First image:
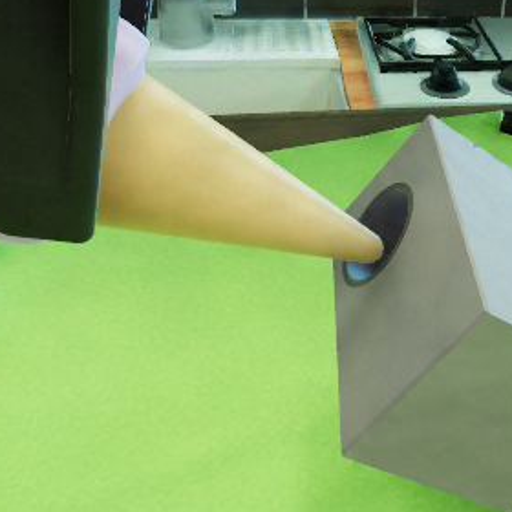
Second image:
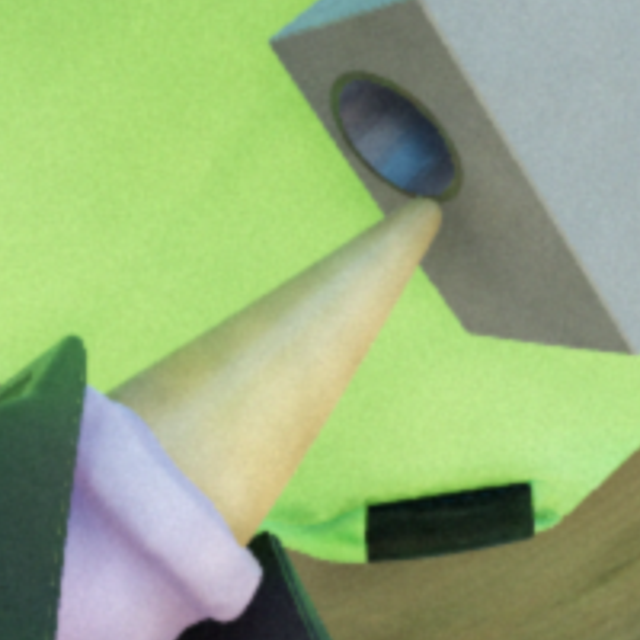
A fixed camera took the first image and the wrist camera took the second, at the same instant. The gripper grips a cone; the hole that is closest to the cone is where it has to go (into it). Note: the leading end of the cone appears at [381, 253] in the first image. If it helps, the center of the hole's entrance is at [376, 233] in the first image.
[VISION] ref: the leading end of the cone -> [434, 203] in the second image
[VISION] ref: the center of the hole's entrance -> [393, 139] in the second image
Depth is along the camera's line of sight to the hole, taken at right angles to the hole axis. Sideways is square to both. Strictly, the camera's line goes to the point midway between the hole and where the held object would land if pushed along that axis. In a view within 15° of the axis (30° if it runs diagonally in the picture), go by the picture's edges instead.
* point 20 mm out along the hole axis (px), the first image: [300, 192]
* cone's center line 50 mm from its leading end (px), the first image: [138, 156]
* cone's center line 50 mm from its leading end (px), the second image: [201, 439]
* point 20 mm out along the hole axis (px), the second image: [308, 224]
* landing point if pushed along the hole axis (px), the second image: [441, 195]
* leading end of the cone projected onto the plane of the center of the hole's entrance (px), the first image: [388, 257]
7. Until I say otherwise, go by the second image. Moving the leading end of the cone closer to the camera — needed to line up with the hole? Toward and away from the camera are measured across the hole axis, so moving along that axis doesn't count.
yes
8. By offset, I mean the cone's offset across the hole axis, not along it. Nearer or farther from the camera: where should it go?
nearer
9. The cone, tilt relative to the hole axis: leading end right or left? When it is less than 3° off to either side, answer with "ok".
ok
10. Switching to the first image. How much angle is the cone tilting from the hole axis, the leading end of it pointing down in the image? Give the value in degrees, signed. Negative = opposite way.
-5
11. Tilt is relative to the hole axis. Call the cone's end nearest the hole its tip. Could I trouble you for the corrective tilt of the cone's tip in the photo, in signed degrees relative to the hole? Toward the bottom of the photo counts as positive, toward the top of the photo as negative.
+5°
